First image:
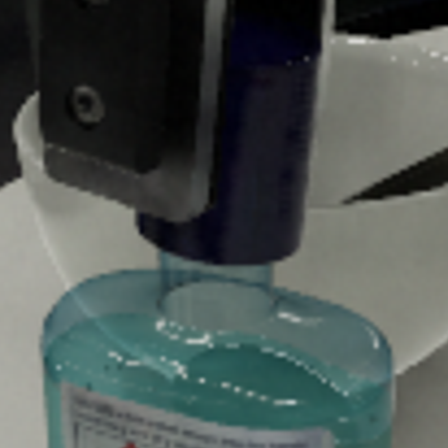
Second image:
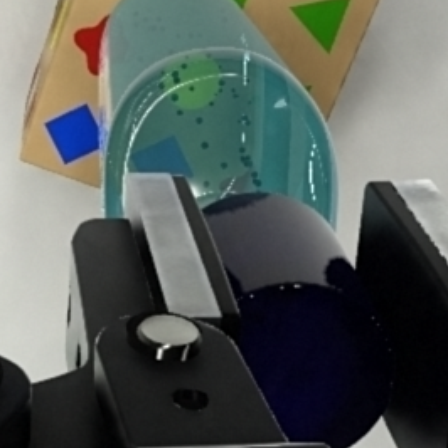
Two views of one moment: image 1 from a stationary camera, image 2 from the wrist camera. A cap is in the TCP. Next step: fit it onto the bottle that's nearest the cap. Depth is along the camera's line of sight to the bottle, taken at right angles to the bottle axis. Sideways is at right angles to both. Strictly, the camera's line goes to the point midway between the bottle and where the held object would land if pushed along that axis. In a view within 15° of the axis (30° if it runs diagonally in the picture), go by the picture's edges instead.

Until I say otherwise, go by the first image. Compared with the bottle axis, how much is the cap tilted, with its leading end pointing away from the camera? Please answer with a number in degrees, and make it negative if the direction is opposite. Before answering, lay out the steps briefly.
If it were straight, the cap would be seen about 67° from end-on
It's seen about 66° from end-on
Its tail end leans 67 - 66 = 1° towards the camera, so its leading end points away from the camera
Answer: 1
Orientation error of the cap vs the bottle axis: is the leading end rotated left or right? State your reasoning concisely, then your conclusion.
Leading end at [220, 230]
20 mm back along its center line: [229, 82]
If it were straight, that would be at [211, 81]
The difference has a component of 18.2 px right
At about 7.86 px/mm, that's 18.2 / 7.86 = 2.3 mm
Its tail end leans asin(2.3 / 20) = 7° that way, so its leading end points left
Answer: Left
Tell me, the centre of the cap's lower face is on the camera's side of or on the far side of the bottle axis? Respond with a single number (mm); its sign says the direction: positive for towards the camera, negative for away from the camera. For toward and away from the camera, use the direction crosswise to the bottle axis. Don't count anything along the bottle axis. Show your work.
The first image: leading end at [220, 230], bottle at [218, 303]
The second image: leading end at [251, 274], bottle at [228, 253]
Let g be the gap along the axis, d the offset away from the first image's camera, and s the offset to the right in the first image
s ≈ 0.5 mm
In the first image it looks 9.4 mm out along the axis: 0.9 g + 0.43 d = 9.4
In the second image it looks 2.0 mm across the axis (right is positive): 0.97 d + 0.22 s = 2.0
Solving: g = 9.5 mm, d = 1.9 mm
Answer: -1.9
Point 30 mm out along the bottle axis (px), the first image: [207, 82]
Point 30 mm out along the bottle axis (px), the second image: [253, 341]
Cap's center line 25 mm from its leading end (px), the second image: [286, 374]
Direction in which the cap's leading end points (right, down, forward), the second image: [0.04, -0.42, 0.91]
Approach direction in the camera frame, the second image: [0.09, -0.32, 0.94]
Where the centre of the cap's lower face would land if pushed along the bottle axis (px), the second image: [243, 250]
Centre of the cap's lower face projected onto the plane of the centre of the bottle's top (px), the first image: [222, 296]
